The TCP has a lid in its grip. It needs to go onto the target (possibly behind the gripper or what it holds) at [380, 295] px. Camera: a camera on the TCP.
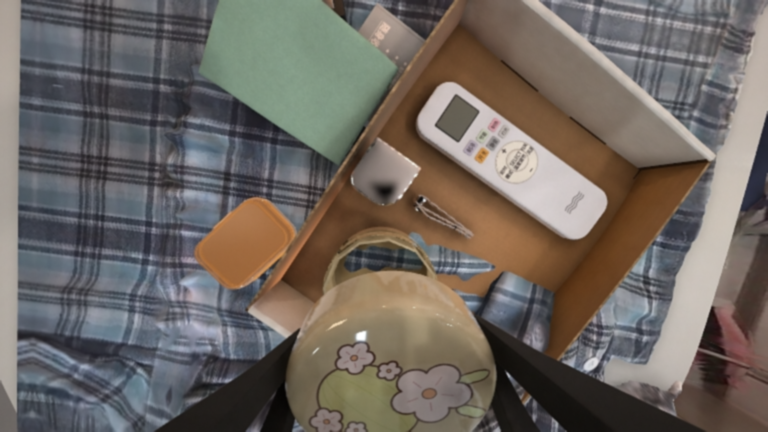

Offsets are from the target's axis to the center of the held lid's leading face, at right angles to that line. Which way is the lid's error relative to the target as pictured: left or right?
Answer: Right
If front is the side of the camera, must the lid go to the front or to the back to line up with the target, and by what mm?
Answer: To the front, 5 mm.
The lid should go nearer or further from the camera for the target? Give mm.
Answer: Nearer, 5 mm.
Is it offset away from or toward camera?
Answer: Away
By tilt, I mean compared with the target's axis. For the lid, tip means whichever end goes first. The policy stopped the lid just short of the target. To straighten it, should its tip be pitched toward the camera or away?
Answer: Its tip should be pitched away from the camera.
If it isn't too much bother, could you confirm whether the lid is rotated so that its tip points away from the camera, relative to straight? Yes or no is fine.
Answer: No
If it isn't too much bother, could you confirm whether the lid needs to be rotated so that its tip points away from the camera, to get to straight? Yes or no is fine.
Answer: Yes
